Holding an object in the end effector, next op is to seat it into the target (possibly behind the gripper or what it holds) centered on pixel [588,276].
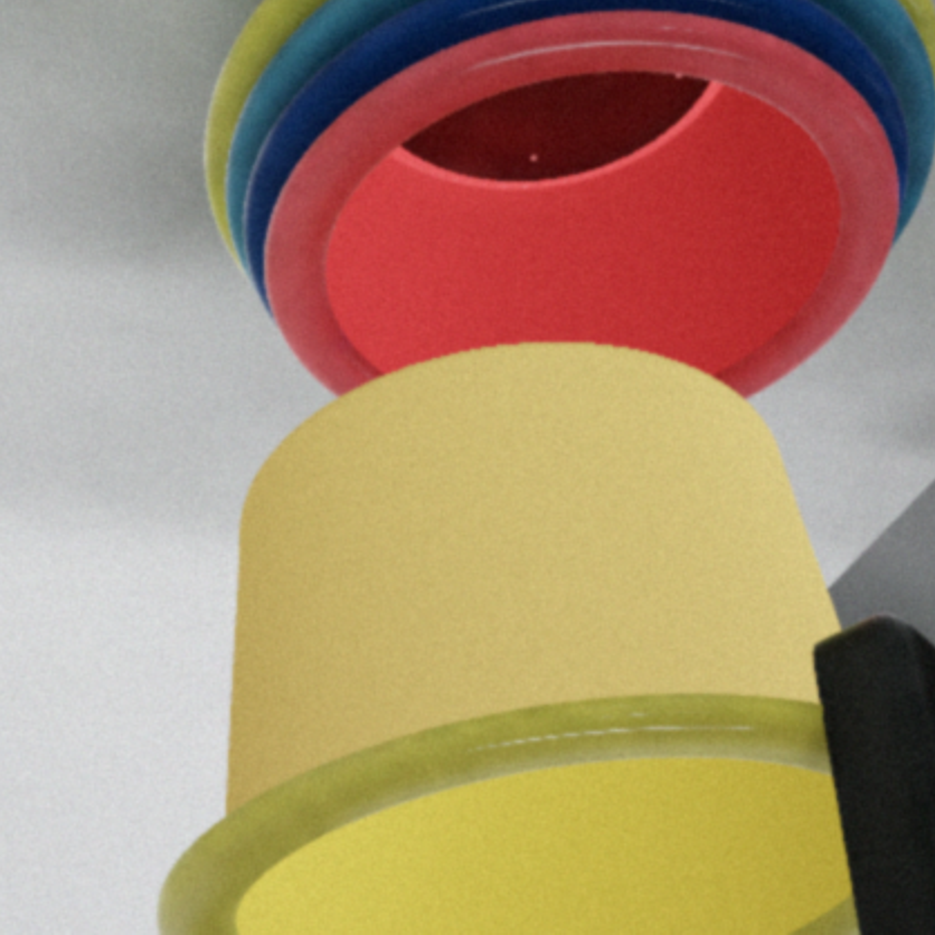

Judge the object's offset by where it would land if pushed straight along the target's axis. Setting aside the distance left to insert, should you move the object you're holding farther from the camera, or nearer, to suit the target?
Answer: Nearer
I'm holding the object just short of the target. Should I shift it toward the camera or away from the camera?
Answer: I should shift it toward the camera.
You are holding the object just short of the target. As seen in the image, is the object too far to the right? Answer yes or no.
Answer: No
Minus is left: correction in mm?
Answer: 12 mm
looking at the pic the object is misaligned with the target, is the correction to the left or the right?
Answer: to the right
